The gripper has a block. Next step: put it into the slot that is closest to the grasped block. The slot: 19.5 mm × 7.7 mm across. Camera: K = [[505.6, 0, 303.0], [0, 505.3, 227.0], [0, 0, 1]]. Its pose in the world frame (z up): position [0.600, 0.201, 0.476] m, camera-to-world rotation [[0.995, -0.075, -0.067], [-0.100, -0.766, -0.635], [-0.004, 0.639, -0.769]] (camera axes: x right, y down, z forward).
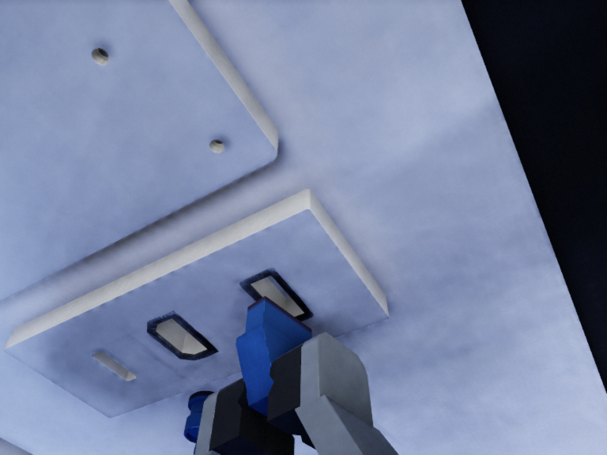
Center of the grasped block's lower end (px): (280, 318)
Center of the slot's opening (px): (278, 299)
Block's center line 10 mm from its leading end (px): (279, 348)
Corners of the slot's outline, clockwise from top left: (248, 284), (271, 275), (306, 314), (284, 322)
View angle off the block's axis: 49°
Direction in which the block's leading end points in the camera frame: [-0.01, -0.63, 0.78]
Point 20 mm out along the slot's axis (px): (274, 356)
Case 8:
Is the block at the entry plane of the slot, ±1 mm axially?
No
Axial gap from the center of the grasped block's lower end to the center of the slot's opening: 12.1 mm
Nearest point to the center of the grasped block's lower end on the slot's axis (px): (276, 332)
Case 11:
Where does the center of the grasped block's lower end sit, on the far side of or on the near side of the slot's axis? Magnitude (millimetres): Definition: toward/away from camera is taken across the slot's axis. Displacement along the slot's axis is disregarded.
6.0 mm to the near side
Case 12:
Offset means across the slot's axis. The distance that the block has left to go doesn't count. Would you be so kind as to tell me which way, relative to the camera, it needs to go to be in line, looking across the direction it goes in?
Away from the camera
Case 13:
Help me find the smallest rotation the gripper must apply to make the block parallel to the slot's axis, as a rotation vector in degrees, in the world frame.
[1, -1, 0]
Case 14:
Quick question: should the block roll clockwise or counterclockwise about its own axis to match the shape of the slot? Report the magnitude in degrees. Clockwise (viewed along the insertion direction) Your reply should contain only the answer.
11° clockwise
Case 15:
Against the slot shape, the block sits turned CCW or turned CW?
CCW
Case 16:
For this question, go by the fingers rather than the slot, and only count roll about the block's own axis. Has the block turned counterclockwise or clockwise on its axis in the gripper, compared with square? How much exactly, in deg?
0°
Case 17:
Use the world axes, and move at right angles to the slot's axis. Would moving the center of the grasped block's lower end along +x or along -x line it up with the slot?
-x
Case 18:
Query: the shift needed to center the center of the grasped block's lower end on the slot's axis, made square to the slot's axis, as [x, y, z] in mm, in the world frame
[-1.9, -5.8, 0.0]
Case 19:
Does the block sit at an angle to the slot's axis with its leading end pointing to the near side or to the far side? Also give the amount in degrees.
1° to the far side
